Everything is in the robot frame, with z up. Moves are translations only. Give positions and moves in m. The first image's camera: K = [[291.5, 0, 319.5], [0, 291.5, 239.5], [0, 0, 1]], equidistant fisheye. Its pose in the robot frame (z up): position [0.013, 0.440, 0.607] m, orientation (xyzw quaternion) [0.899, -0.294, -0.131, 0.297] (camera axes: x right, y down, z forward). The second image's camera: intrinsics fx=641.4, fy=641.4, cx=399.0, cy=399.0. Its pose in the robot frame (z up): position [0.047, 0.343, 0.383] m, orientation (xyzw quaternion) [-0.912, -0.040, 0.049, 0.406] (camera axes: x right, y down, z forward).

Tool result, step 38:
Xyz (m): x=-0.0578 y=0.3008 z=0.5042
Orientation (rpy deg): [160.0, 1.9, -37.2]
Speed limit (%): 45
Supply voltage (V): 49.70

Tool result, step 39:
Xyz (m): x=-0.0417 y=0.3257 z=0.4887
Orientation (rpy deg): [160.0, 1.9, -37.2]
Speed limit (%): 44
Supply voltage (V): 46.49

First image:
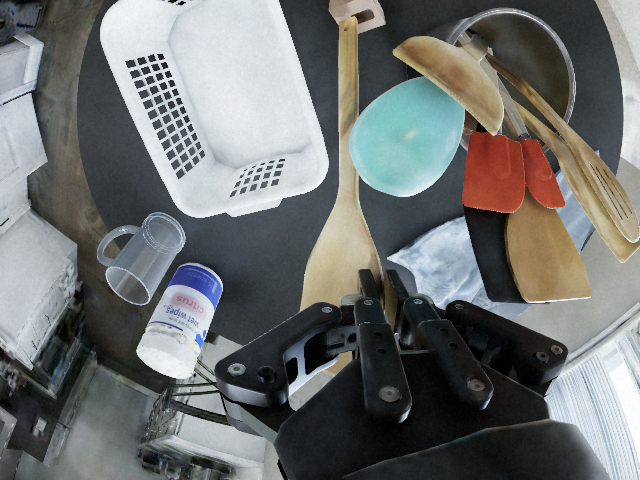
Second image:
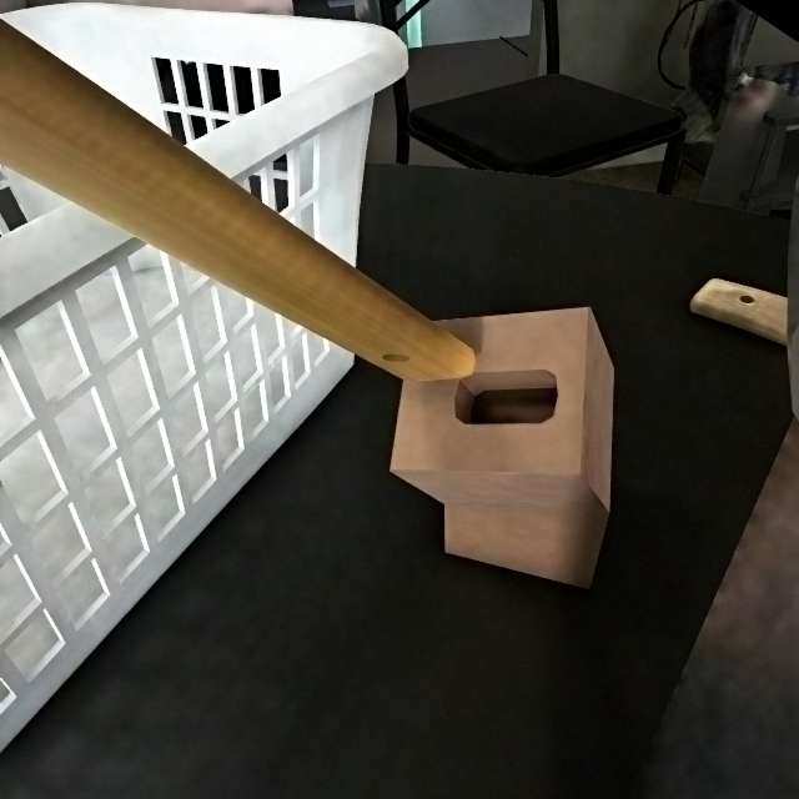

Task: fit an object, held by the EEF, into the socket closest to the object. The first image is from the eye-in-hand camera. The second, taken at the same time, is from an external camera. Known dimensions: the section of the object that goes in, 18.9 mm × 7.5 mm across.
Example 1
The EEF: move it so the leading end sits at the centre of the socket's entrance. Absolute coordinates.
x=-0.0269 y=0.3209 z=0.4844
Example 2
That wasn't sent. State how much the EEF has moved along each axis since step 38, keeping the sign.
x=0.0161 y=0.0249 z=-0.0155
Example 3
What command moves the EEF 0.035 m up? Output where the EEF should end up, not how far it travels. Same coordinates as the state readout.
x=-0.0417 y=0.3257 z=0.5237
